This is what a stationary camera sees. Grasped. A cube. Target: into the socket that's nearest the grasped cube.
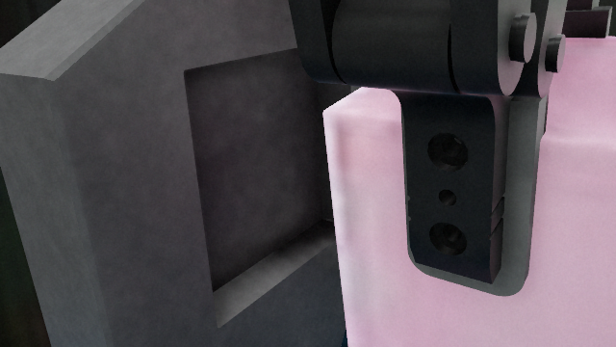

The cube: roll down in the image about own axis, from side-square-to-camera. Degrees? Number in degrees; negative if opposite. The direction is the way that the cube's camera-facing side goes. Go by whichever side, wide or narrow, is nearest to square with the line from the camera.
31.2
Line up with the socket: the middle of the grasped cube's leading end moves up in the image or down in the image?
down
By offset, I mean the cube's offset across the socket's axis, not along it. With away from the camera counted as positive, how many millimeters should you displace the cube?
-11.6 mm
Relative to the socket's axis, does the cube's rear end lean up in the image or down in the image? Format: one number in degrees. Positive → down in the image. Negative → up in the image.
0.3
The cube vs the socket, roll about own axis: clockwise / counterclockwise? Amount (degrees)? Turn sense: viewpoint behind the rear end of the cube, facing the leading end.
counterclockwise, 7.2°
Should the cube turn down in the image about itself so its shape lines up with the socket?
no
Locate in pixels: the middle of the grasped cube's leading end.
(401, 183)
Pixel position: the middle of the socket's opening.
(290, 169)
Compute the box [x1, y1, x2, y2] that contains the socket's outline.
[182, 37, 353, 329]
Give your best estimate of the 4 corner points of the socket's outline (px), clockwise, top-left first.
(182, 70), (350, 37), (353, 226), (217, 329)
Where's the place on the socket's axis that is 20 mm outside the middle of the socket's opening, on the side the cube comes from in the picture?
(347, 180)
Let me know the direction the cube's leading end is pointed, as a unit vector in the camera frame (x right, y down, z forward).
[-0.81, -0.18, 0.56]
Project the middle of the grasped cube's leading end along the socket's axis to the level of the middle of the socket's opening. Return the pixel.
(312, 166)
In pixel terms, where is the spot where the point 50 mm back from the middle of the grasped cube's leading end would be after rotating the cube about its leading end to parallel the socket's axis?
(604, 223)
